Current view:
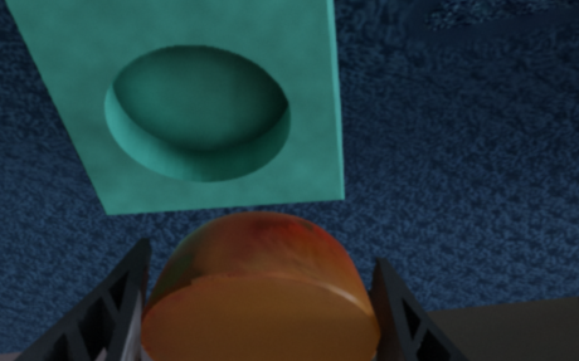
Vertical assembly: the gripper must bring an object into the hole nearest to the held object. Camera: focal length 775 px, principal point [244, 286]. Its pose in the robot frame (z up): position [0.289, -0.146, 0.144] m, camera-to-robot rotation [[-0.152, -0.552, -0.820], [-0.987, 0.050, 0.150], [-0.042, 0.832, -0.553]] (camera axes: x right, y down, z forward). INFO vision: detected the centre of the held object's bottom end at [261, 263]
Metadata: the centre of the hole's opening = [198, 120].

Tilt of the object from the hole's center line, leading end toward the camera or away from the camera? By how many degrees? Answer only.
1° away
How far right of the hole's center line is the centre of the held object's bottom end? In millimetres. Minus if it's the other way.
14.0
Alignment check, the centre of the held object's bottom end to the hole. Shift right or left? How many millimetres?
14.0 mm left
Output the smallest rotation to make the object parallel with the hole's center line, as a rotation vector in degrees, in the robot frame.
[0, -1, 0]
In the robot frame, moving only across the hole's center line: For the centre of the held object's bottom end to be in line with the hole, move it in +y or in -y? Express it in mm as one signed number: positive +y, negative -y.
14.2
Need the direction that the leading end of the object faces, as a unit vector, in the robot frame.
[-0.02, 0.00, -1.00]
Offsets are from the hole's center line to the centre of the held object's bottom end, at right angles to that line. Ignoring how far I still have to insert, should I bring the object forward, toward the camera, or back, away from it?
I should bring it back.
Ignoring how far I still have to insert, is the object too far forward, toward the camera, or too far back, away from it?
It's too far forward.
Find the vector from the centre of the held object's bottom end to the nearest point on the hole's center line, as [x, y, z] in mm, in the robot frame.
[0.4, 14.2, 0.0]
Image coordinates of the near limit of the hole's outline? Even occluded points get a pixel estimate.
[199, 45]
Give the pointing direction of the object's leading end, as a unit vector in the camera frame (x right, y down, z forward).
[0.04, -0.82, 0.57]
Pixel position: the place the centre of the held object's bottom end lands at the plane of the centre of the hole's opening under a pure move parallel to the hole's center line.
[266, 116]
